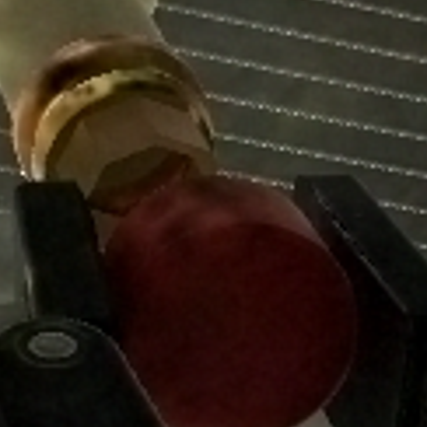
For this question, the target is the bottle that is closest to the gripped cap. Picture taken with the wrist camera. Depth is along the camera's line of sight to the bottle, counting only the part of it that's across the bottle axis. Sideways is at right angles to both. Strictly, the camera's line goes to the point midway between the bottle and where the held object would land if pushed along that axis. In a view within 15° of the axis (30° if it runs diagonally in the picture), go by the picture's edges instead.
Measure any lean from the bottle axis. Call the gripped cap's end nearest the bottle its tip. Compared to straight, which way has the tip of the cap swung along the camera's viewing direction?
Away from the camera
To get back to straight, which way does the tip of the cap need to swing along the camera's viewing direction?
Toward the camera
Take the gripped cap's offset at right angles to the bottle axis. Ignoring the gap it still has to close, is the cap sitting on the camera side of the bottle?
Yes
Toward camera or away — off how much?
4 mm toward the camera.
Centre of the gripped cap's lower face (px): [208, 282]
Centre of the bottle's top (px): [149, 204]
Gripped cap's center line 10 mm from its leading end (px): [231, 324]
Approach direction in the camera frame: [-0.07, -0.51, 0.86]
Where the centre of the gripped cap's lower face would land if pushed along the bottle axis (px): [152, 170]
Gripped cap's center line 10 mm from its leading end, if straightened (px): [236, 337]
